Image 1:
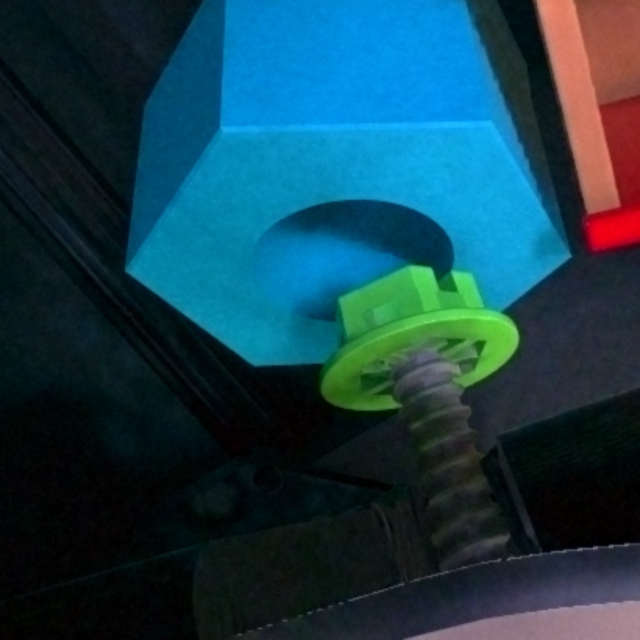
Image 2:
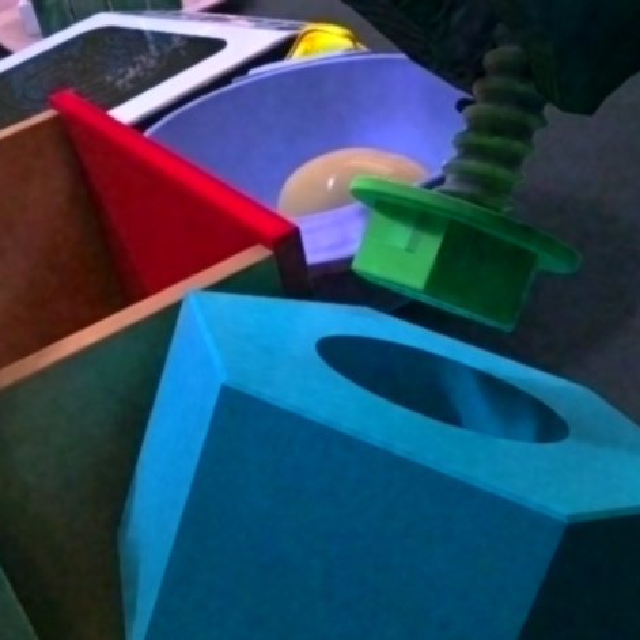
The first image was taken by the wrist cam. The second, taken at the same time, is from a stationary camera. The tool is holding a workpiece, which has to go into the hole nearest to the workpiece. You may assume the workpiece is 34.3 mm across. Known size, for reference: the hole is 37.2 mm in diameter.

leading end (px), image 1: x=401, y=302
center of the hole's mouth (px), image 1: x=352, y=266
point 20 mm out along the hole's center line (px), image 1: x=358, y=361
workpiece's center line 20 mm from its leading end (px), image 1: x=432, y=408
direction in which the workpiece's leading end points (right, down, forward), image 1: [-0.24, -0.84, 0.48]
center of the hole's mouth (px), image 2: x=440, y=384
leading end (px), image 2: x=432, y=301
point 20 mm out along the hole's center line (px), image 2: x=491, y=250
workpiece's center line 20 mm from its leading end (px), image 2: x=483, y=170
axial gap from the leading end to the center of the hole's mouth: 9.7 mm
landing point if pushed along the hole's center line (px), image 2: x=410, y=362
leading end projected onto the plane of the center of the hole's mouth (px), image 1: x=396, y=258
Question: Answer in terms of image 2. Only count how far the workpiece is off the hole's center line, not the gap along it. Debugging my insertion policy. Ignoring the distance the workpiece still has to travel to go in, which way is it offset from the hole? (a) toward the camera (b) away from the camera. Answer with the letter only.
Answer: b
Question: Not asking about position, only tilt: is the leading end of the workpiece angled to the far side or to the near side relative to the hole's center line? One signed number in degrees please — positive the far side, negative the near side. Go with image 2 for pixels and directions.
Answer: -12
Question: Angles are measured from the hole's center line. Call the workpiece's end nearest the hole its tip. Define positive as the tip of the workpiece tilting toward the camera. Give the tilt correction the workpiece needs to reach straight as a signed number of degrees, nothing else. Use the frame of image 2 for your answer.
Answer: -12
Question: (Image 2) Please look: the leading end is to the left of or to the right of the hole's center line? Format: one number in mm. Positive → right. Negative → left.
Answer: -5.2
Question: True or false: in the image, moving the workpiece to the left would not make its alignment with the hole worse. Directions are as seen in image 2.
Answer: False
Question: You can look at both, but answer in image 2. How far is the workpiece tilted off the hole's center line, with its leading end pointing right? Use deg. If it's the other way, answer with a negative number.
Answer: -1
